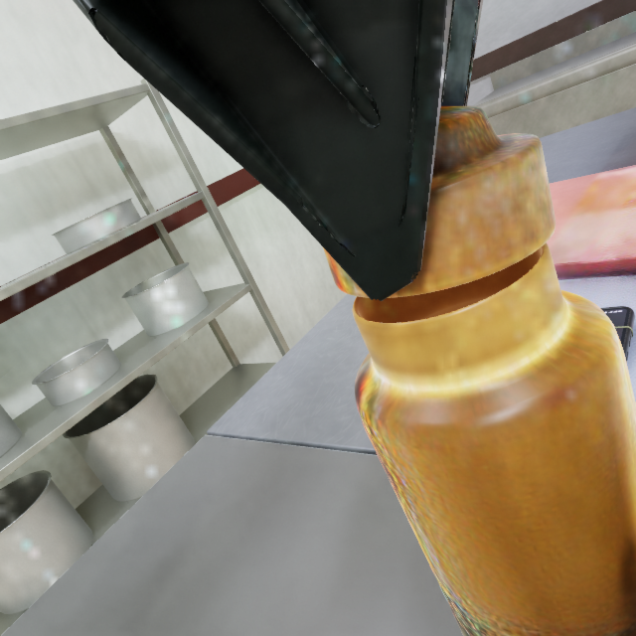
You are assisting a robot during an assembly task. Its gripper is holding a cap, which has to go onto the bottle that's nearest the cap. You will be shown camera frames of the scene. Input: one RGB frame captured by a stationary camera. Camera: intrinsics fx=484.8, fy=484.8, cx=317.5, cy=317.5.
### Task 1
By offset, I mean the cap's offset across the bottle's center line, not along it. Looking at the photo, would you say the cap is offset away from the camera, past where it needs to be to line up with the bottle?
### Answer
Yes
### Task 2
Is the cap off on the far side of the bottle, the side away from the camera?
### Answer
Yes
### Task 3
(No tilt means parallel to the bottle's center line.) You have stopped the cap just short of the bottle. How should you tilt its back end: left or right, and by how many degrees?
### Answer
Left, 5°
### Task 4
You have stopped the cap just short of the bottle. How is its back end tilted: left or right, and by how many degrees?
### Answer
Right, 5°
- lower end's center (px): (437,250)
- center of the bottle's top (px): (442,273)
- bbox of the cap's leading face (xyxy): [334, 209, 556, 299]
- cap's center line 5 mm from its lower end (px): (432,232)
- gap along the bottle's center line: 4.8 mm
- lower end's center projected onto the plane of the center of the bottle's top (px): (443,265)
